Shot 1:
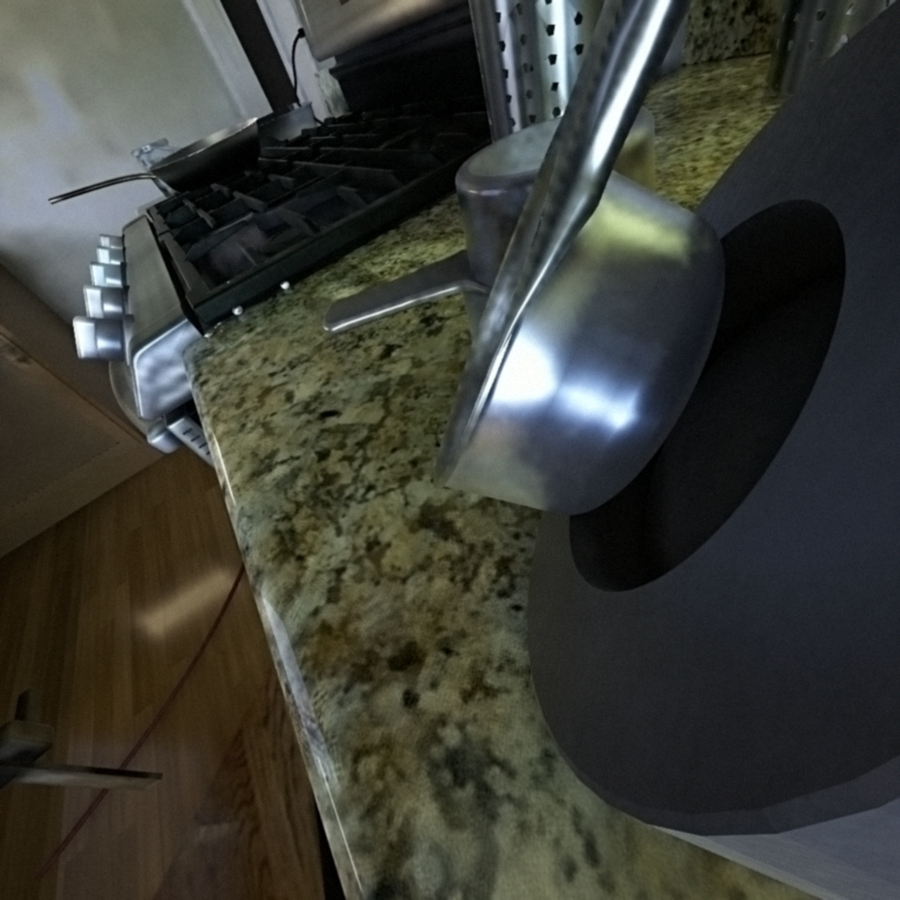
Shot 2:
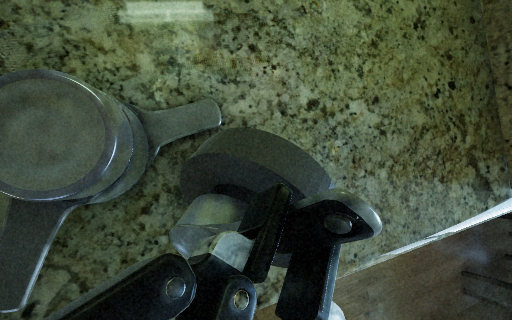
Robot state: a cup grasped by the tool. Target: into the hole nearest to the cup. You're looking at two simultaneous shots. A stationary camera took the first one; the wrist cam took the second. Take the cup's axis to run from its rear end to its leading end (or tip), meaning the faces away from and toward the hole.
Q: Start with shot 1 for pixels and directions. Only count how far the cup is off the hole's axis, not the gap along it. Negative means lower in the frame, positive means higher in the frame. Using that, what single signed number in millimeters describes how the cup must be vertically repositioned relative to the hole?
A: -2.1 mm
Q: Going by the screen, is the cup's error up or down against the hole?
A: The error is up on the screen.
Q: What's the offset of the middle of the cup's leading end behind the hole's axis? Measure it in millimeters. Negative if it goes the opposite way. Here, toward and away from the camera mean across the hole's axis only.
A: +8.2
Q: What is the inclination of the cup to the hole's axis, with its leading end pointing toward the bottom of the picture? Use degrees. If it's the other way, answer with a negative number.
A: -1.4
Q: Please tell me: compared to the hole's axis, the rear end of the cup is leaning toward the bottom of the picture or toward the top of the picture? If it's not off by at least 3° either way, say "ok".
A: ok
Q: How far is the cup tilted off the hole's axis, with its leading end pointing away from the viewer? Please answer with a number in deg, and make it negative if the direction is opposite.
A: +7.2
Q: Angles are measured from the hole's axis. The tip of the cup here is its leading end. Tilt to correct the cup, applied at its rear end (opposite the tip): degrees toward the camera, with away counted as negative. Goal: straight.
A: -7.2°
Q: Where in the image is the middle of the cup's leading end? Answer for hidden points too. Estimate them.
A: [612, 379]
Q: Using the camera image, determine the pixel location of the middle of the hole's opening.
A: [654, 408]
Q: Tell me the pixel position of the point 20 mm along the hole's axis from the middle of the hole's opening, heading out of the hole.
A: [543, 365]
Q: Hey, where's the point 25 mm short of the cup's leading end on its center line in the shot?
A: [488, 333]
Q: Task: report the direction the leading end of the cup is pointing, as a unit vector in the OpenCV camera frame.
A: [0.95, 0.32, 0.08]
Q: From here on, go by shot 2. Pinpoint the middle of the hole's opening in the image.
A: [247, 218]
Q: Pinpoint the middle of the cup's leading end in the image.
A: [231, 219]
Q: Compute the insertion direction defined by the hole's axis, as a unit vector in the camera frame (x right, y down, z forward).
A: [0.44, -0.62, 0.65]
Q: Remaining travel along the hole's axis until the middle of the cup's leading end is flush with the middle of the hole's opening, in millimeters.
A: 6.3 mm
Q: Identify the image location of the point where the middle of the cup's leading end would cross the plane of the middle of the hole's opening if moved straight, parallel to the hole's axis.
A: [235, 212]
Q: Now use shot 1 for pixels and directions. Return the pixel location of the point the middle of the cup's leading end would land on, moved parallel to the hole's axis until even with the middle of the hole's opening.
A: [644, 391]
